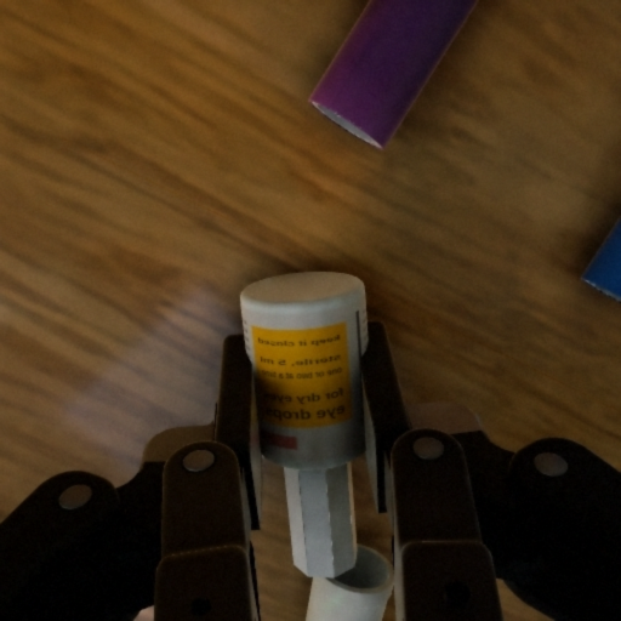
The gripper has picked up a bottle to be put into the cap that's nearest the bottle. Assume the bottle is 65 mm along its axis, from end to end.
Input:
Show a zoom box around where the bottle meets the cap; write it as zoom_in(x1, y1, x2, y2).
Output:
zoom_in(140, 240, 520, 620)
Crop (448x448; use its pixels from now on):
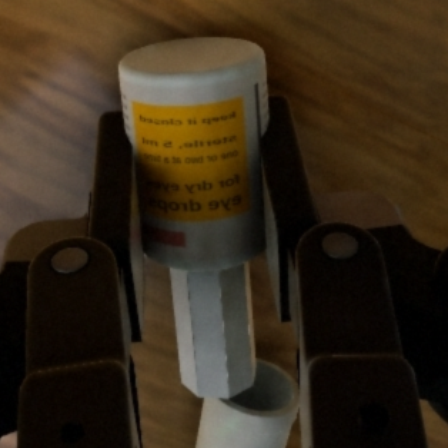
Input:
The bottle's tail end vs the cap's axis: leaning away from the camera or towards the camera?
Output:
Towards
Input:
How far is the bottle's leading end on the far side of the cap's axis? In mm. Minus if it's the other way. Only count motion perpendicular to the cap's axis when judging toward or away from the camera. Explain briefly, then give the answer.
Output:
Leading end at (219, 374), cap at (253, 384)
Gap along the axis ≈ 4.5 mm
Pushed straight in, it lands at (214, 394)
Its miss has a component of 19.6 px towards the camera
Scale that way ≈ 3.01 px/mm
Offset = 19.6 / 3.01 = 6.5 mm
=> -6.5
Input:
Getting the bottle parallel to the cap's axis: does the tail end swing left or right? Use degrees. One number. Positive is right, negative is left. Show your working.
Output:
Leading end at (219, 374)
50 mm back along its center line: (198, 133)
If it were straight, that would be at (271, 135)
The difference has a component of 71.0 px left
At about 5.6 px/mm, that's 71.0 / 5.6 = 12.7 mm
Its tail end leans asin(12.7 / 50) = 15° that way, so its leading end points right
=> 15
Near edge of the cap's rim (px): (249, 409)
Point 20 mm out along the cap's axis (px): (274, 297)
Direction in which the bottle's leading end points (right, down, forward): [0.08, 0.95, 0.29]
